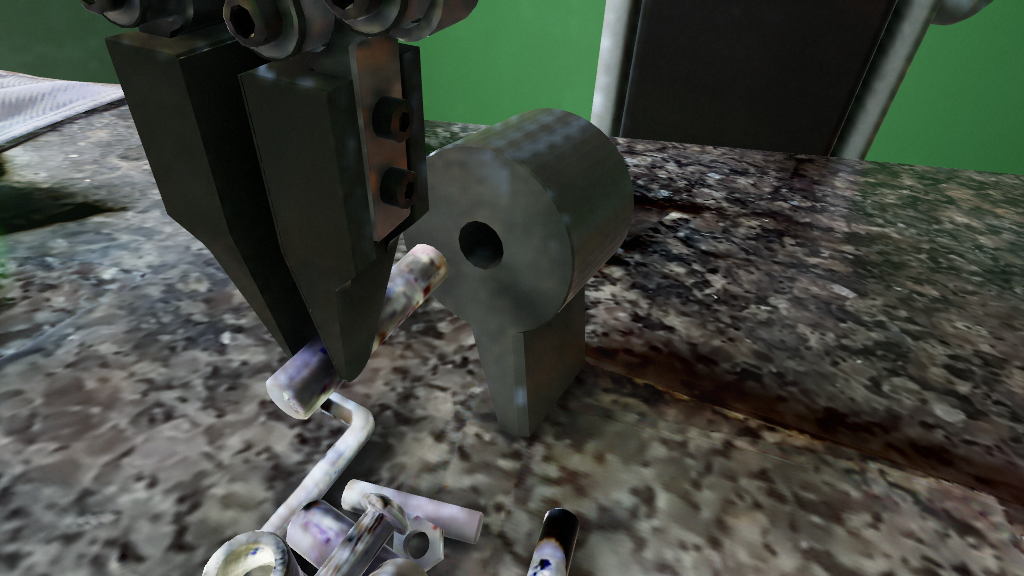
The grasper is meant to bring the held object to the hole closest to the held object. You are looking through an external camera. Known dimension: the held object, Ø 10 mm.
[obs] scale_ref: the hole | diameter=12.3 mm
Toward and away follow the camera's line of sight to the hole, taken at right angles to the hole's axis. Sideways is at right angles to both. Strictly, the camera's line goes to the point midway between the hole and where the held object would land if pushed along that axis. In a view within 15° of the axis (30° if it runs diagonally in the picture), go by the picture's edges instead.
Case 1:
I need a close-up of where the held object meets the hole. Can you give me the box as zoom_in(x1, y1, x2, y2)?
zoom_in(370, 150, 560, 340)
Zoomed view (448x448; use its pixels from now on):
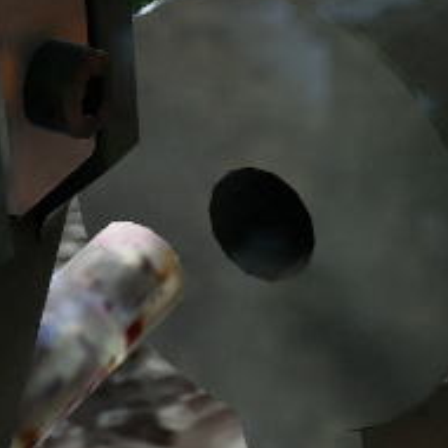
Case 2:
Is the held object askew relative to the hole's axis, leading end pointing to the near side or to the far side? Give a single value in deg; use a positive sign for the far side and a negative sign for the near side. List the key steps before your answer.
Leading end at [147, 261]
10 mm back along its center line: [83, 322]
If it were straight, that would be at [81, 305]
The difference has a component of 10.0 px to the far side
At about 7.42 px/mm, that's 10.0 / 7.42 = 1.3 mm
Its tail end leans asin(1.3 / 10) = 7° that way, so its leading end points to the near side
Answer: -7
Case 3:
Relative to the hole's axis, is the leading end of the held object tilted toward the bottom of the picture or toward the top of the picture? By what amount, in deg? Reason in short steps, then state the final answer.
Leading end at [147, 261]
10 mm back along its center line: [83, 322]
If it were straight, that would be at [81, 305]
The difference has a component of 15.3 px toward the bottom of the picture
At about 11.17 px/mm, that's 15.3 / 11.17 = 1.4 mm
Its tail end leans asin(1.4 / 10) = 8° that way, so its leading end points toward the top of the picture
Answer: Up, 8°
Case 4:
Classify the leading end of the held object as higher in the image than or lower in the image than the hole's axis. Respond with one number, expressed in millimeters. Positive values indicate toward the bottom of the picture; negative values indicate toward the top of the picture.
-3.4
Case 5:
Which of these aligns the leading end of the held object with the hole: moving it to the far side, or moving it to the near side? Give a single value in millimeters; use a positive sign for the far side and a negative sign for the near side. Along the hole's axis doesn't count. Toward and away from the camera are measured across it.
-5.2
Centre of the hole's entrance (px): [260, 225]
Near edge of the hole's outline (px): [301, 198]
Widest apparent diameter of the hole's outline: 124 px
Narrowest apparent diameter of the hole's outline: 93 px
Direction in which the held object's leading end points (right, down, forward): [0.50, -0.58, 0.64]
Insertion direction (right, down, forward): [0.49, -0.43, 0.76]
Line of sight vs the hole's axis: 41°
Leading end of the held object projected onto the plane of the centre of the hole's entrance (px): [209, 219]
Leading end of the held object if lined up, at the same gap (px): [200, 268]
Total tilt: 11°
